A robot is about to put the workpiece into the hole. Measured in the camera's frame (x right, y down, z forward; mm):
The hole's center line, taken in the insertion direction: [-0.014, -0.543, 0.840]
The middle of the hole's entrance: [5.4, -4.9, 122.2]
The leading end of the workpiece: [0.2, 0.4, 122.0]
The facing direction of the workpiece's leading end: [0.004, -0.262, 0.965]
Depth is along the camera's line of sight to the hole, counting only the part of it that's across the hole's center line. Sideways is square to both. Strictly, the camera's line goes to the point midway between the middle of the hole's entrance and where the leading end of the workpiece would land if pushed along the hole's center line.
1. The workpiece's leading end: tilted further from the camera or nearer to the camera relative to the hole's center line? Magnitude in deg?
further, 18 deg
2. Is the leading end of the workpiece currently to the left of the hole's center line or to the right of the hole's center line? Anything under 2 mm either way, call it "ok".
left
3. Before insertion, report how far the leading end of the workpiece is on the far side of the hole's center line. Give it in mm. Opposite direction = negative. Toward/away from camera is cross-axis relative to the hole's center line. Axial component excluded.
4.0
